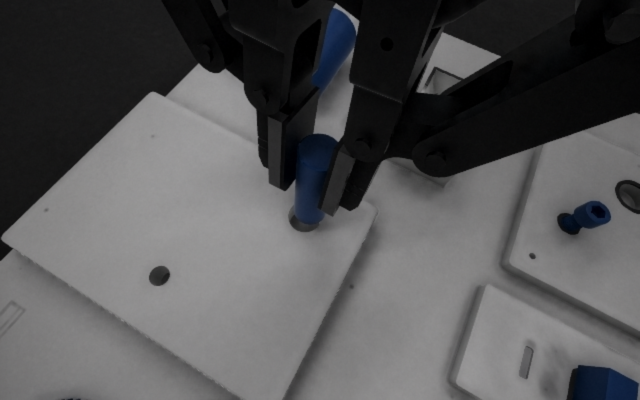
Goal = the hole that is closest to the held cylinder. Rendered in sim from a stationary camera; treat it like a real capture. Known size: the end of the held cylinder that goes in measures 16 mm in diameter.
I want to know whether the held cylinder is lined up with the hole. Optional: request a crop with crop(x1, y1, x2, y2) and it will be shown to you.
crop(240, 150, 360, 270)
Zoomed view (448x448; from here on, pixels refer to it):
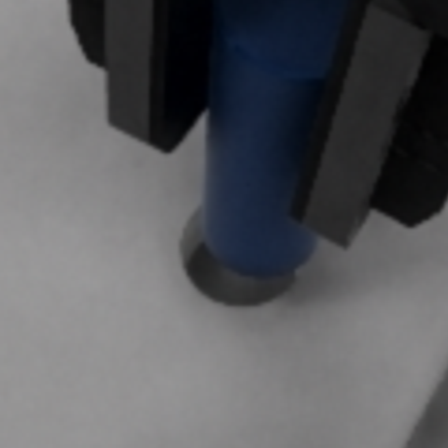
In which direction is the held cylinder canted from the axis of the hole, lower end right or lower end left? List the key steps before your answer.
Lower end at (261, 223)
30 mm back along its center line: (280, 108)
If it were straight, that would be at (270, 120)
The difference has a component of 8.8 px right
At about 9.21 px/mm, that's 8.8 / 9.21 = 1.0 mm
Its top leans asin(1.0 / 30) = 2° that way, so its lower end points left
So: left
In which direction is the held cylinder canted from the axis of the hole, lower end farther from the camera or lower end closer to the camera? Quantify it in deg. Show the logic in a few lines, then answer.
If it were straight, the held cylinder would be seen about 22° from end-on
It's seen about 25° from end-on
Its top leans 25 - 22 = 3° farther from the camera, so its lower end points closer to the camera
So: closer, 3°
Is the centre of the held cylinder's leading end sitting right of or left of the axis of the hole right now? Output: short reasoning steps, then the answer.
Lower end at (261, 223), hole at (242, 247)
Gap along the axis ≈ 7.9 mm
Pushed straight in, it lands at (259, 244)
Its miss has a component of 16.5 px right
Scale that way ≈ 7.28 px/mm
Offset = 16.5 / 7.28 = 2.3 mm
So: right
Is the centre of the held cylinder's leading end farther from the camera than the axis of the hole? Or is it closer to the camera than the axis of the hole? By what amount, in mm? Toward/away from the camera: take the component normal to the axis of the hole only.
farther, 0.6 mm
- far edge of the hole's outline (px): (246, 191)
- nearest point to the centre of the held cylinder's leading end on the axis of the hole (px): (243, 226)
